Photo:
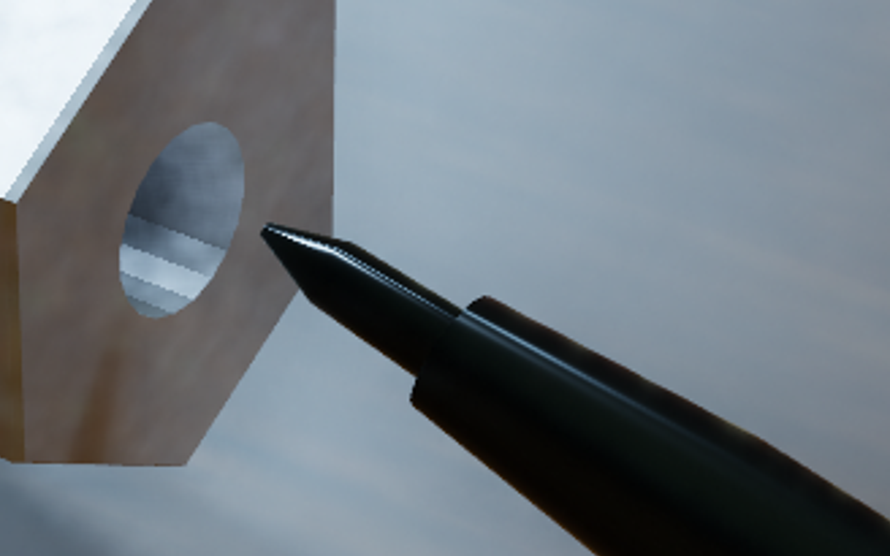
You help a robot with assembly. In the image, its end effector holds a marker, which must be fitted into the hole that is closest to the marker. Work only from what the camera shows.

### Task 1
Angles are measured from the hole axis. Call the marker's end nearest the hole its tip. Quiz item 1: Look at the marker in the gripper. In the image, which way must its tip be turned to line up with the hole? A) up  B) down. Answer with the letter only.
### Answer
B
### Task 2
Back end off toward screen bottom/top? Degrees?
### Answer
Toward screen bottom, 13°
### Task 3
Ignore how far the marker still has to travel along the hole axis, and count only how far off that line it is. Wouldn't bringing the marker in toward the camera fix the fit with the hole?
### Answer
No
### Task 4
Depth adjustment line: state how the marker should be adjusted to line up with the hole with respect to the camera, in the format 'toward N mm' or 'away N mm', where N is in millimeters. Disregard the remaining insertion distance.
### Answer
away 3 mm
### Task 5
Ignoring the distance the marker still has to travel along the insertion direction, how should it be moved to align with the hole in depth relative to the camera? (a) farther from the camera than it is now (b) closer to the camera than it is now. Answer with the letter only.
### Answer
a
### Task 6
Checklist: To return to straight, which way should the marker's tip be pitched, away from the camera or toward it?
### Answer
The tip should be pitched 12° away from the camera.
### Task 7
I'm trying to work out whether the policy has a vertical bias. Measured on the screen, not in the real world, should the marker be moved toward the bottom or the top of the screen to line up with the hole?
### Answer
Bottom
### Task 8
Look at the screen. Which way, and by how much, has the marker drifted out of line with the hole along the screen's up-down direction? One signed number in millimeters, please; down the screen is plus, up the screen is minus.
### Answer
-1 mm
